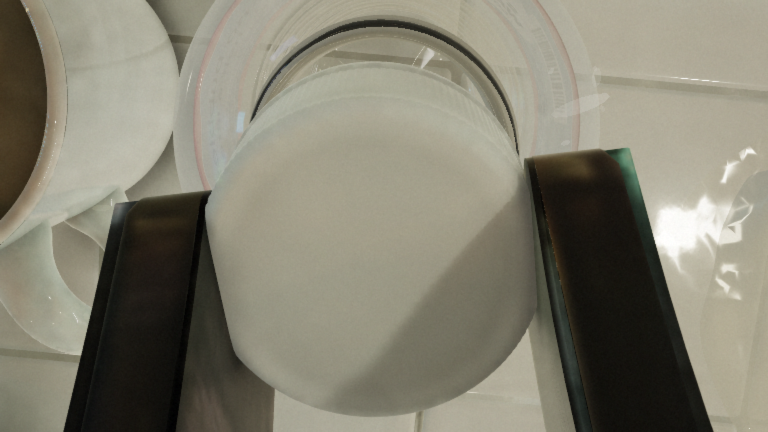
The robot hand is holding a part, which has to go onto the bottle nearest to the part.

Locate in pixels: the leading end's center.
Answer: (375, 212)
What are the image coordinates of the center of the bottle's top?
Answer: (381, 165)
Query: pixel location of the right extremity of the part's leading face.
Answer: (526, 212)
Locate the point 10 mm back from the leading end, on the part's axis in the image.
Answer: (372, 257)
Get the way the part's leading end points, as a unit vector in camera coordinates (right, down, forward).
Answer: [0.02, -0.34, 0.94]
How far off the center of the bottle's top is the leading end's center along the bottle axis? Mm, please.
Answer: Hard to tell from nearly end-on: probably 0 to 5 mm. A look from the side would settle it.
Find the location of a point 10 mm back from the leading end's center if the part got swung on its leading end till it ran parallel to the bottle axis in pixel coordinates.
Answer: (372, 233)
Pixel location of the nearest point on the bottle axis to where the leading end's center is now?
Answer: (381, 168)
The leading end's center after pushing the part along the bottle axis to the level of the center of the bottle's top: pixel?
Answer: (376, 207)
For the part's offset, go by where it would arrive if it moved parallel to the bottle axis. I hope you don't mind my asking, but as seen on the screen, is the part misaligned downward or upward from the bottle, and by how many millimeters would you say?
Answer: Downward, 3.8 mm
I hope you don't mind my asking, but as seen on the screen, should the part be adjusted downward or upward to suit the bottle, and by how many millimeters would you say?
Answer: Upward, 3.8 mm
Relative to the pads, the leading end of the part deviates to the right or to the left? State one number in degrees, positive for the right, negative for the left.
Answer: -1
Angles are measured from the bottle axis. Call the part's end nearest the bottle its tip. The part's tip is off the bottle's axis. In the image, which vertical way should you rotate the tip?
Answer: Down
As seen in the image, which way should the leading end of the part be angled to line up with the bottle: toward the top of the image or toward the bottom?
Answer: bottom
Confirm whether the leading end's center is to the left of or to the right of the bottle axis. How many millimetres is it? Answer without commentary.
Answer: 0.5 mm left
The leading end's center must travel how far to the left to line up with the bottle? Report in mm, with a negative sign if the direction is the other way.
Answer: -0.5
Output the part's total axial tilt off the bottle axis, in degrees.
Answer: 11
